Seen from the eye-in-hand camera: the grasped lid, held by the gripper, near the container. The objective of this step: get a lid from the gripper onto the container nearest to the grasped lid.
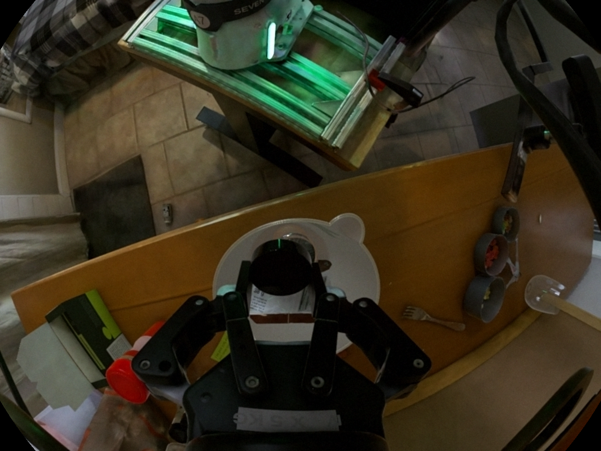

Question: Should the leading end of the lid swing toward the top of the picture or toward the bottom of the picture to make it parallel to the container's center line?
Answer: Down

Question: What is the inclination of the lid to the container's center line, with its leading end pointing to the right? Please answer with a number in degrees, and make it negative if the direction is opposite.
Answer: 1

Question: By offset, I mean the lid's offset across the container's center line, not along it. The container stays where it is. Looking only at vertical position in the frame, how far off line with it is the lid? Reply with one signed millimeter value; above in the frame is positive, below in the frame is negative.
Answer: +5.7 mm

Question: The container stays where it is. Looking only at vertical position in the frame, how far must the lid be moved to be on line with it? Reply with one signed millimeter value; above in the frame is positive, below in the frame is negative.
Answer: -5.7 mm

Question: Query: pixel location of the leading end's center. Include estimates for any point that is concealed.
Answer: (280, 263)

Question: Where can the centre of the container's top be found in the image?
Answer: (294, 256)

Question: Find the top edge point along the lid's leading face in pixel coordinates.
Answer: (280, 238)

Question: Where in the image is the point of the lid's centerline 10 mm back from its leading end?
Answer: (280, 273)

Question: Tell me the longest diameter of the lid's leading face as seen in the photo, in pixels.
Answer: 61

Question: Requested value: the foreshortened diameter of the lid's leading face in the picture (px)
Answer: 46

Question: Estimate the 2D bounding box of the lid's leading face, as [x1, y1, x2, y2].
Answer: [250, 238, 311, 284]

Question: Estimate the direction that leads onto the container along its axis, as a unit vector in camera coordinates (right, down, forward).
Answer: [-0.10, -0.11, 0.99]

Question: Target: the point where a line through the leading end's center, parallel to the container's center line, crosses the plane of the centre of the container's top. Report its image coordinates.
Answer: (280, 250)

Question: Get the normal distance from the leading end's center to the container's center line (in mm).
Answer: 14.1

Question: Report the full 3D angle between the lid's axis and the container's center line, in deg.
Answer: 25
